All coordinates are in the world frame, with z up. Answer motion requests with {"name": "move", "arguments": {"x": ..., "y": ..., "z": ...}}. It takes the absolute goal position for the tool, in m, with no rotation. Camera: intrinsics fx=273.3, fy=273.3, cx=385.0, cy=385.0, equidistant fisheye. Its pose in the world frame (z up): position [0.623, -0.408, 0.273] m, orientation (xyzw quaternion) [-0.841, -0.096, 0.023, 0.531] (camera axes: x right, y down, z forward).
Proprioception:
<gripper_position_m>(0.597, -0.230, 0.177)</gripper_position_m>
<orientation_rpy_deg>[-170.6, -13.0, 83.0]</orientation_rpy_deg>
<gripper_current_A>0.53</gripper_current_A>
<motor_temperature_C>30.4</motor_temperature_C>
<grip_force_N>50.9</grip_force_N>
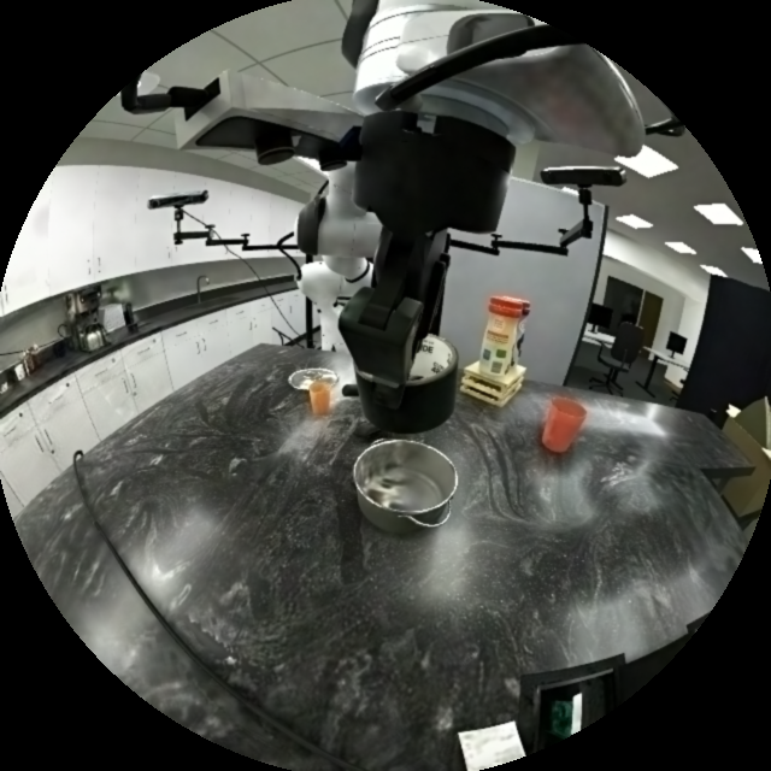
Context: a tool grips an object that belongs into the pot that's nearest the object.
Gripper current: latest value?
0.53 A
